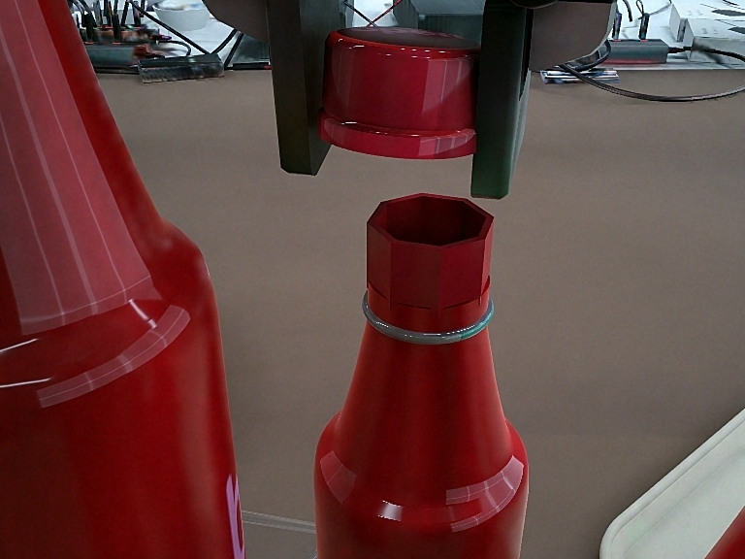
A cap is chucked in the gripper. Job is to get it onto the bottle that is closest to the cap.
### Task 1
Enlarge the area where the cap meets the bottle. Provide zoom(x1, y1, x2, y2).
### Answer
zoom(230, 0, 580, 350)
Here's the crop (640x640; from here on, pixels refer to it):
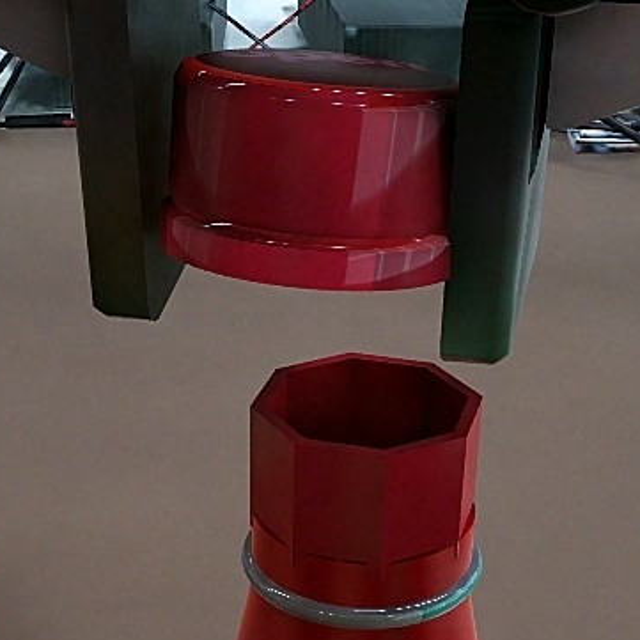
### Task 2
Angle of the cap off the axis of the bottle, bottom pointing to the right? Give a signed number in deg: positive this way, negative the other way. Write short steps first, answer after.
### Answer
Bottom at [309, 251]
10 mm back along its center line: [318, 147]
If it were straight, that would be at [311, 150]
The difference has a component of 7.3 px to the right
At about 10.61 px/mm, that's 7.3 / 10.61 = 0.7 mm
Its top leans asin(0.7 / 10) = 4° that way, so its bottom points to the left
Answer: -4
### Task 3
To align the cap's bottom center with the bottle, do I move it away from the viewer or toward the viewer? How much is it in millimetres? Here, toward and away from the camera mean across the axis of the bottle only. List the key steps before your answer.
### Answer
Bottom at [309, 251], bottle at [367, 400]
Gap along the axis ≈ 16.4 mm
Pushed straight on, it lands at [306, 402]
Its miss has a component of 3.2 px toward the viewer
Scale that way ≈ 4.33 px/mm
Offset = 3.2 / 4.33 = 0.7 mm
Answer: away, 0.7 mm
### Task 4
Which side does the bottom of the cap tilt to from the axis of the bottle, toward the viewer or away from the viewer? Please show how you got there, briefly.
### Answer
Bottom at [309, 251]
10 mm back along its center line: [318, 147]
If it were straight, that would be at [311, 150]
The difference has a component of 4.4 px away from the viewer
At about 3.2 px/mm, that's 4.4 / 3.2 = 1.4 mm
Its top leans asin(1.4 / 10) = 8° that way, so its bottom points toward the viewer
Answer: toward
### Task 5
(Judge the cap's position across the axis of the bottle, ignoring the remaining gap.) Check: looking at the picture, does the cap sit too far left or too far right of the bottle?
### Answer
Too far left
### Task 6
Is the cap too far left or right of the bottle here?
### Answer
left
